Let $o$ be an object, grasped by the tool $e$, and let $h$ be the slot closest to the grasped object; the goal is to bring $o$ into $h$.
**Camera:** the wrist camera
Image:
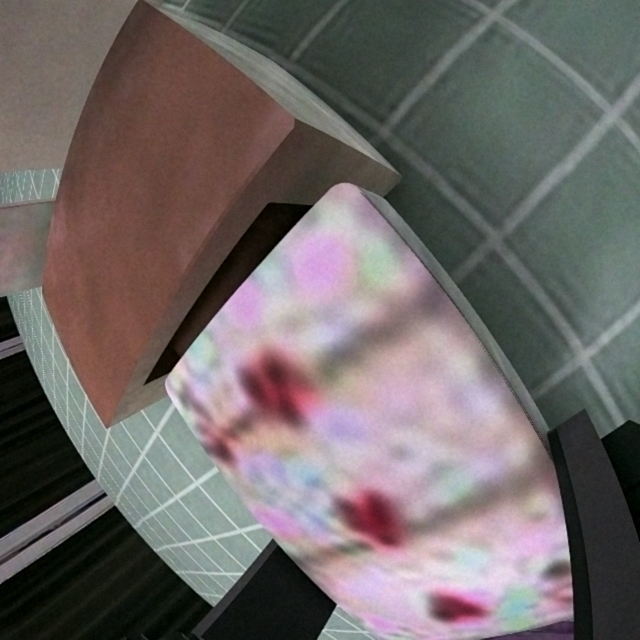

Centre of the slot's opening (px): (209, 312)
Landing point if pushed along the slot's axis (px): (225, 277)

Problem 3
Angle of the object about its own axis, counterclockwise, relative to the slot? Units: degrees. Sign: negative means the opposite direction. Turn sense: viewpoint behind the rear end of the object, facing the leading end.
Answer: -2

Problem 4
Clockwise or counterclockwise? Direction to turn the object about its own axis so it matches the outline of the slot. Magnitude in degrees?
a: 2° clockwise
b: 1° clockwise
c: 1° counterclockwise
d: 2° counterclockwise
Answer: d

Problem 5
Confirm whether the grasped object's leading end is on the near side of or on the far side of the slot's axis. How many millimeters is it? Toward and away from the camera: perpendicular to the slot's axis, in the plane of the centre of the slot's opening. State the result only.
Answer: Near side, 11 mm

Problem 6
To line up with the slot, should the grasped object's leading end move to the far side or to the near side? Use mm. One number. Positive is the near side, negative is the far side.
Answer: -11

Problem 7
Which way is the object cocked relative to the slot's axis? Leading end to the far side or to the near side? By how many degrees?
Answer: Far side, 3°

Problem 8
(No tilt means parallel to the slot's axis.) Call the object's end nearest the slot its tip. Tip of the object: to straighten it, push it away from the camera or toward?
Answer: Toward
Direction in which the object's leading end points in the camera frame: [-0.59, -0.80, 0.14]
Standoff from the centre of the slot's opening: 6 mm
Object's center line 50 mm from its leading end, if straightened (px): (409, 511)
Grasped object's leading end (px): (243, 301)

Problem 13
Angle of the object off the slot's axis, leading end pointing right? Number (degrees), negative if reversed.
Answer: 2

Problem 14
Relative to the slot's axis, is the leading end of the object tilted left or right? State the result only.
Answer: Right
